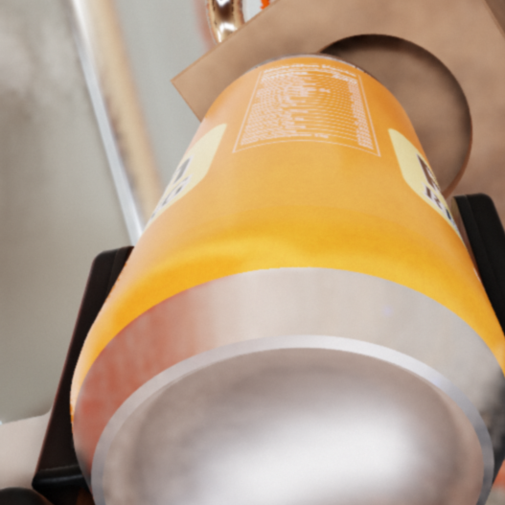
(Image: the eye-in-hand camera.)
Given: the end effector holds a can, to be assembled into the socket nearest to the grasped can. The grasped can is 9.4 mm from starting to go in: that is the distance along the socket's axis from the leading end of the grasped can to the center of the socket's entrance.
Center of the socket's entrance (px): [372, 136]
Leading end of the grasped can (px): [309, 149]
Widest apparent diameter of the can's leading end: 196 px
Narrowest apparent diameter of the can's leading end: 181 px
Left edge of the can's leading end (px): [210, 153]
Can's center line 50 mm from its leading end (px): [306, 245]
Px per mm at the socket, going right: 3.5
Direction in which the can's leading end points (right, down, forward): [-0.08, -0.44, 0.89]
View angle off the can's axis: 22°
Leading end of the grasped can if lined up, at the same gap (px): [368, 143]
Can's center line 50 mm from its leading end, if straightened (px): [252, 207]
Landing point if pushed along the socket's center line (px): [316, 141]
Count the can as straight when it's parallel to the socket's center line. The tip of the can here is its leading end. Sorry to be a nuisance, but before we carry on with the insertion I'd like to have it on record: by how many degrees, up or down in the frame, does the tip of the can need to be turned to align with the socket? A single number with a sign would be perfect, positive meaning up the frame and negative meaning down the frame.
-9°
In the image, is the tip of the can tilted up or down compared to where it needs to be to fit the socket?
up
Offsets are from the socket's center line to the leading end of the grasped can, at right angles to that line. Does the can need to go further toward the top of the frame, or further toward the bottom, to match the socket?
Further toward the top
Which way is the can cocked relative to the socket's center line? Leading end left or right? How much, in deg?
Left, 11°
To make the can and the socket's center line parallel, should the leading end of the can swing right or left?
Right
